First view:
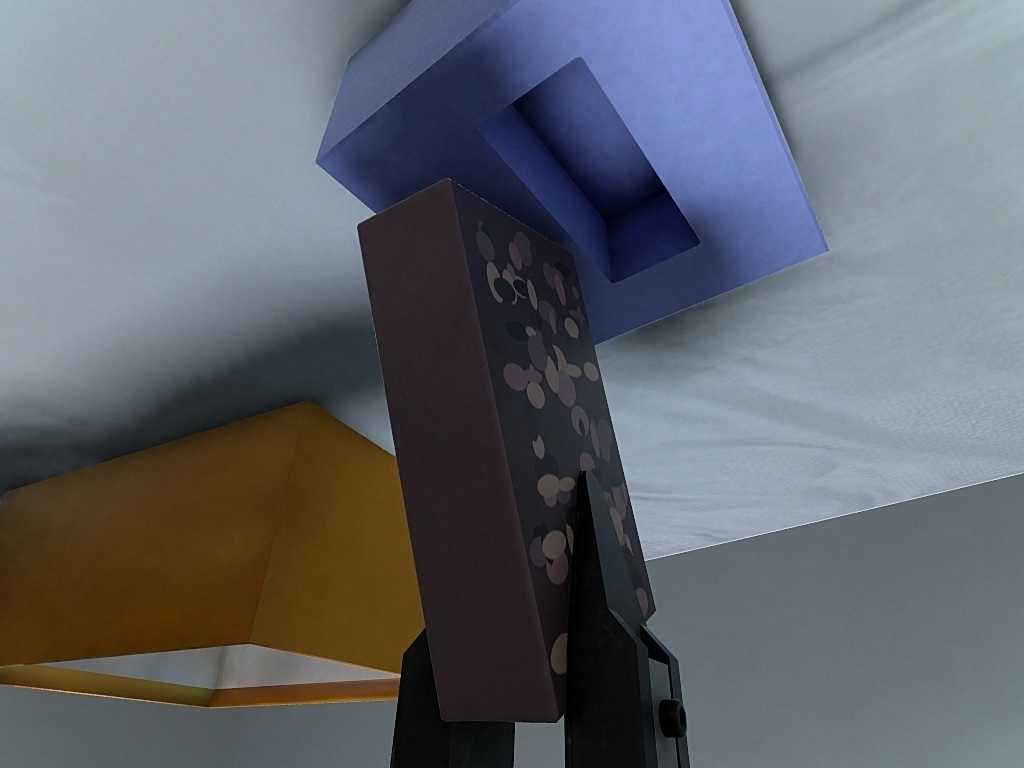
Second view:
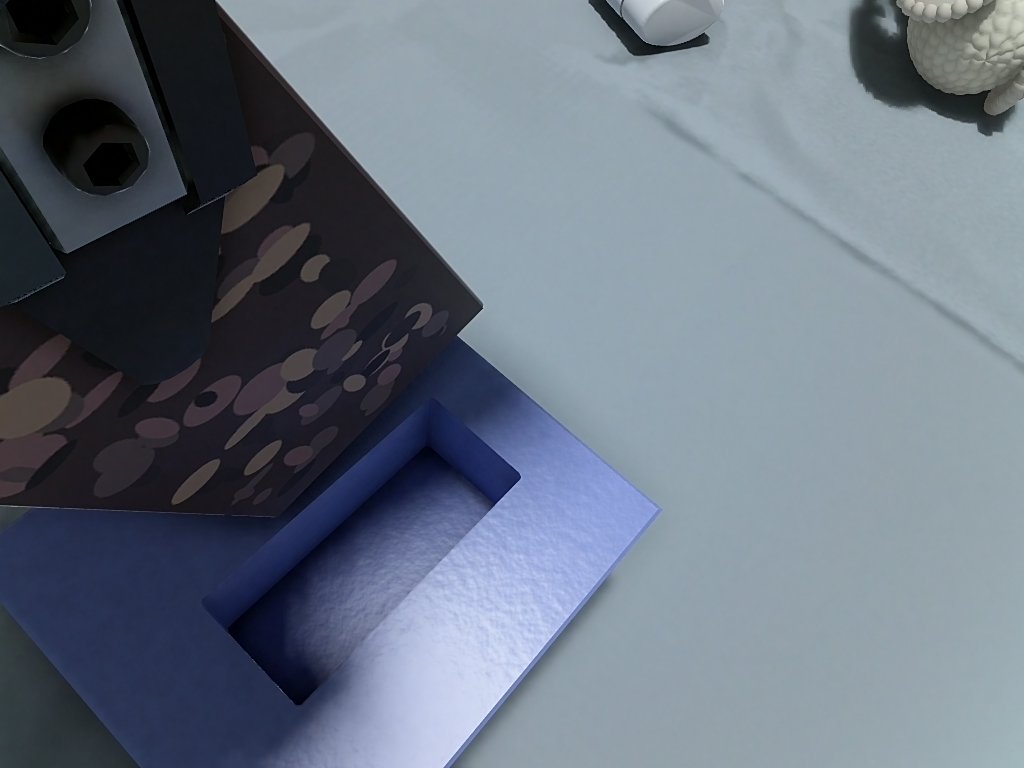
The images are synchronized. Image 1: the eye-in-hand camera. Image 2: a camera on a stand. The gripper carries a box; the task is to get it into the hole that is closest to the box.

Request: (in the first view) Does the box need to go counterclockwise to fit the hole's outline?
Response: Yes

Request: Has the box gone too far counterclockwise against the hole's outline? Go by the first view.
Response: No

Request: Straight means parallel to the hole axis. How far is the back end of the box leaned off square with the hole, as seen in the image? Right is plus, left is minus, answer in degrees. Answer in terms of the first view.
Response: 12°

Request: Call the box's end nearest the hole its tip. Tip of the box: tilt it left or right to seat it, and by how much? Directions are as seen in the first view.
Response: Right by 12°

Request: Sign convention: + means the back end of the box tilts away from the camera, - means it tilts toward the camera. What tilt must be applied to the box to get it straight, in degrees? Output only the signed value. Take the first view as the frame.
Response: -25

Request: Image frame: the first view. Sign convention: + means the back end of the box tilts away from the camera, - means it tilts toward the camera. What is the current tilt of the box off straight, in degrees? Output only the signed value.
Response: +25

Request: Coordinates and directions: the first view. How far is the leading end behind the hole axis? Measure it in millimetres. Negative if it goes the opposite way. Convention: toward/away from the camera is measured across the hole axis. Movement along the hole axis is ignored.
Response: 0.4
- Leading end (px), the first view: (479, 239)
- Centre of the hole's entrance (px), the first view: (599, 191)
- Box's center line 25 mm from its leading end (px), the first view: (502, 347)
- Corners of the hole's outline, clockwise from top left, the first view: (475, 128), (580, 54), (701, 243), (612, 284)
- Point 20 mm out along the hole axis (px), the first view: (605, 252)
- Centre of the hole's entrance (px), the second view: (372, 534)
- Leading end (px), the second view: (344, 373)
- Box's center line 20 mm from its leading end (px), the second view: (291, 348)
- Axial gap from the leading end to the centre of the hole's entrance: 14.9 mm
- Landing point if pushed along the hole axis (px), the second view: (348, 408)
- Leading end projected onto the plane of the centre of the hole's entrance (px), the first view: (482, 195)
